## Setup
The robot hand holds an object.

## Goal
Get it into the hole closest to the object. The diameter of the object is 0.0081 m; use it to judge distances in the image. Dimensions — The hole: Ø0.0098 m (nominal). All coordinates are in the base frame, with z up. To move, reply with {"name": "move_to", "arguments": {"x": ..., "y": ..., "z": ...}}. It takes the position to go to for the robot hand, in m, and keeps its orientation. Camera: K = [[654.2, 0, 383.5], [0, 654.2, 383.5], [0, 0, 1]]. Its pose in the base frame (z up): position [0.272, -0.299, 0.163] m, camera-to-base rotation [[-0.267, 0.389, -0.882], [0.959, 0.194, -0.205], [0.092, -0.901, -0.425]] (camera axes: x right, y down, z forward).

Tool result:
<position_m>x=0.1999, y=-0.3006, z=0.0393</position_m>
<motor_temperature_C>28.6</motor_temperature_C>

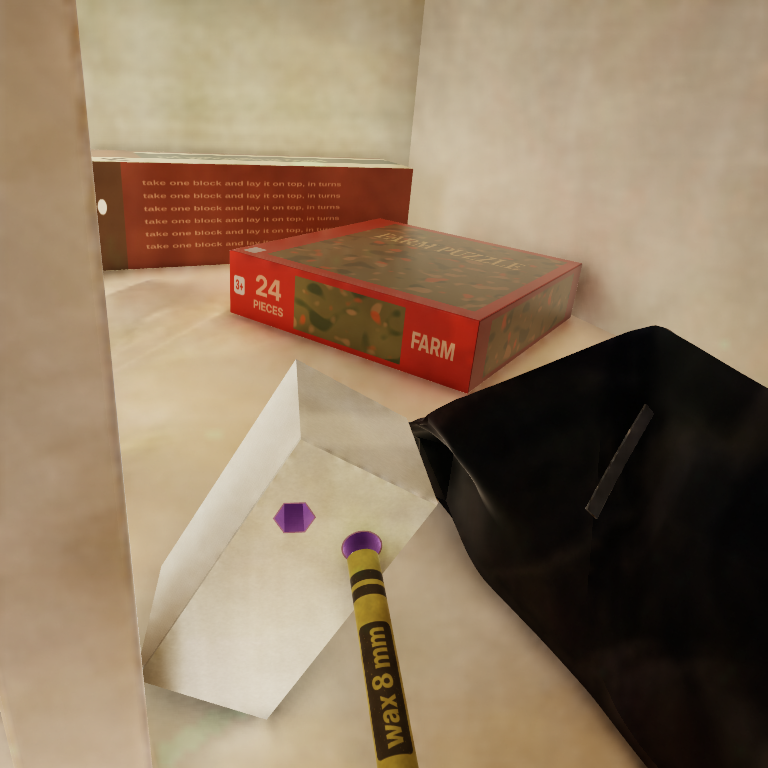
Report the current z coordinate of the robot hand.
0.0393 m
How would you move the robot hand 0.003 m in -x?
{"name": "move_to", "arguments": {"x": 0.1969, "y": -0.3006, "z": 0.0393}}
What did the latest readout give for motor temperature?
28.6 C
